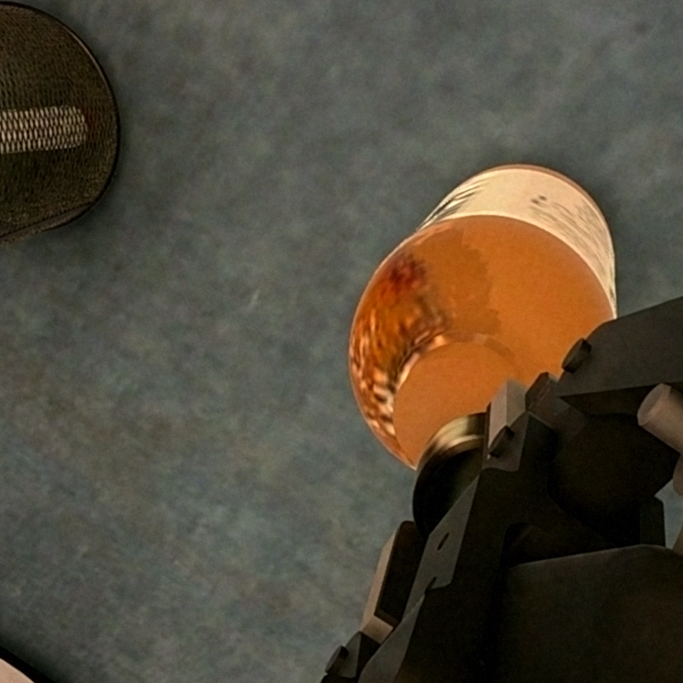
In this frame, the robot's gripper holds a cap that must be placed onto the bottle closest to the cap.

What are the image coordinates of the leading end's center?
(490, 480)
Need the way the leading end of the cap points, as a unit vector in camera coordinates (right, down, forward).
[0.04, -0.34, 0.94]
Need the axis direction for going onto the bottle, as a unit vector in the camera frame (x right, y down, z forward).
[0.16, -0.34, 0.93]
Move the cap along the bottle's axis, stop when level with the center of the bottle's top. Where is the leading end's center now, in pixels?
(491, 476)
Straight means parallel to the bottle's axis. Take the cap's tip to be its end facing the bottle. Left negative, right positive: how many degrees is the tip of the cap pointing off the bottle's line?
-6.8°
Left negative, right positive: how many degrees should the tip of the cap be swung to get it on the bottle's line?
6.8°
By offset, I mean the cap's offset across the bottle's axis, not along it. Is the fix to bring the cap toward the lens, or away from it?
Toward the lens, 9.0 mm.
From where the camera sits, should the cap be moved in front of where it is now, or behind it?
in front
